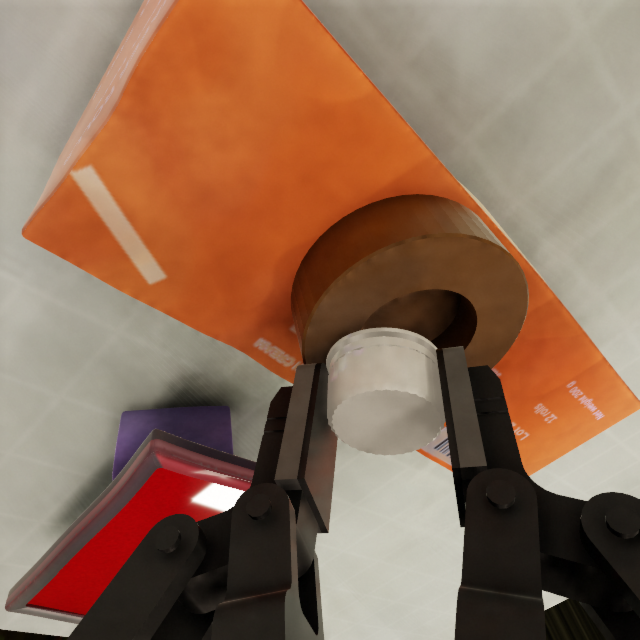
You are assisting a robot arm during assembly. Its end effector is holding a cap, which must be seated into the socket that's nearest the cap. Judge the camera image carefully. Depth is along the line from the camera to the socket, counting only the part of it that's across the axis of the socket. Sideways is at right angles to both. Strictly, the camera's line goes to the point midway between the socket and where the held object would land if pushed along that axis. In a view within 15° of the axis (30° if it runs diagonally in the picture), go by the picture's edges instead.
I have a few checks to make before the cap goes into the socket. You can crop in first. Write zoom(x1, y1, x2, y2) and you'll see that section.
zoom(240, 250, 600, 610)
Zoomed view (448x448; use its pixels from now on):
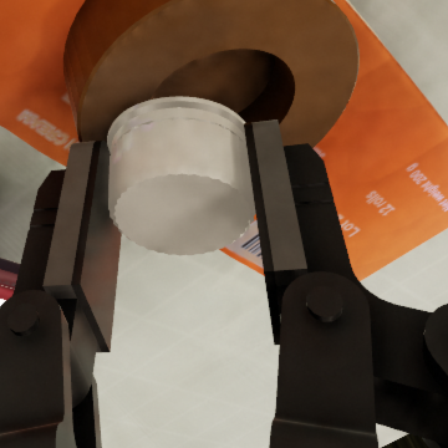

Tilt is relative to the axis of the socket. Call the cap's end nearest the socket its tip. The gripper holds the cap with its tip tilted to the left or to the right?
The tip is tilted to the right.

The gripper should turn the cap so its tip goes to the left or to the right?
So the tip goes to the left.
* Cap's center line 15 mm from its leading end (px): (179, 200)
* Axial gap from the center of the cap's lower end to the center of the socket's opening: 0.49 cm
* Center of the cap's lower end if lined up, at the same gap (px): (228, 122)
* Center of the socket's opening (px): (221, 107)
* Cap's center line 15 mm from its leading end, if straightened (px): (200, 199)

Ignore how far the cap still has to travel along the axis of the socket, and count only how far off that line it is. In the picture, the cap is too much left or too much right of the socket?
Too much left

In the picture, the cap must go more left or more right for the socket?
More right
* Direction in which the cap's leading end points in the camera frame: [0.08, -0.65, 0.75]
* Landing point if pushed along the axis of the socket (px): (172, 131)

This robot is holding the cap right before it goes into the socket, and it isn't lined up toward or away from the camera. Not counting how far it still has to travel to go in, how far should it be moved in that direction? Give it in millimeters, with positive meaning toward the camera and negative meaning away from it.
+0.8 mm

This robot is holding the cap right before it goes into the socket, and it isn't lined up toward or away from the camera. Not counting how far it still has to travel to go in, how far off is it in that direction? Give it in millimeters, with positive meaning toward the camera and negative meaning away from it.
-0.8 mm
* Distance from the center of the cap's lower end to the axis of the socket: 1.19 cm
